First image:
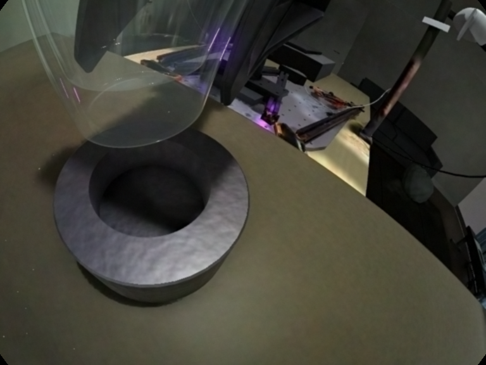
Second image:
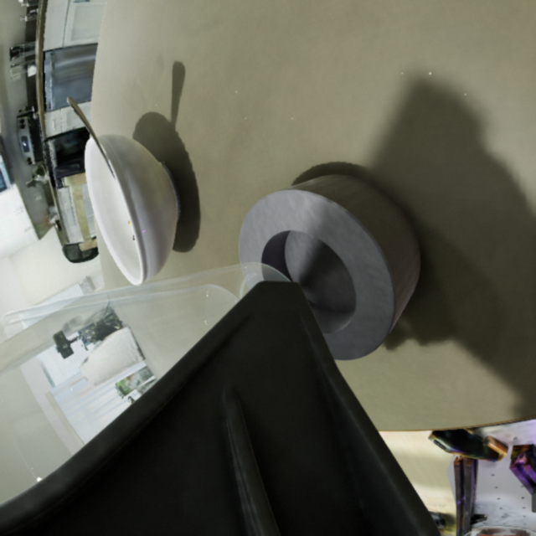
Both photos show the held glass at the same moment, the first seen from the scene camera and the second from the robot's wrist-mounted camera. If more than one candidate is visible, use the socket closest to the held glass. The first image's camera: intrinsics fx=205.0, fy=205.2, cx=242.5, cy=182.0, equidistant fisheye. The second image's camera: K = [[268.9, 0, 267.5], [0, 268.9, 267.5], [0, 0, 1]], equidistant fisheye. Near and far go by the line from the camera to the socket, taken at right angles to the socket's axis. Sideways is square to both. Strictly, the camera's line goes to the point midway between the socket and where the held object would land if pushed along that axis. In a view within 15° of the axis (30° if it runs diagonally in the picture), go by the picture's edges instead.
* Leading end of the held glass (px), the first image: (138, 102)
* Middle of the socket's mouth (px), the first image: (149, 178)
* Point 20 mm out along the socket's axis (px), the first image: (147, 143)
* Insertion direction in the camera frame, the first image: [-0.29, 0.64, 0.71]
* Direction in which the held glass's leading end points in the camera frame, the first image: [-0.24, 0.57, 0.79]
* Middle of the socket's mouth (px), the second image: (303, 285)
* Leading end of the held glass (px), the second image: (272, 321)
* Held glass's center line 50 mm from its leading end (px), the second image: (155, 386)
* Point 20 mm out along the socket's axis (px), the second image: (277, 306)
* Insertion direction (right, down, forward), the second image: [0.67, -0.42, 0.61]
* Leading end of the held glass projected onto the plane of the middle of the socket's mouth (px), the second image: (319, 283)
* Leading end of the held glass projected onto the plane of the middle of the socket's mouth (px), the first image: (140, 164)

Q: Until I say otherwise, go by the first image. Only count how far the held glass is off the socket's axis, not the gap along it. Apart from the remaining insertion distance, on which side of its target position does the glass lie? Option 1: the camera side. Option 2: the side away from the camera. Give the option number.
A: 2

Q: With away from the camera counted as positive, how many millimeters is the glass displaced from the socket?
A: 9.5 mm

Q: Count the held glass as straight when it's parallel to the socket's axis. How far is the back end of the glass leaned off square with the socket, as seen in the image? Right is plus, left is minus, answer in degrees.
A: -5.1°

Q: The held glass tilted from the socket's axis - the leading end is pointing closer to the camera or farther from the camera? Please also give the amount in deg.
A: Farther, 4.6 degrees
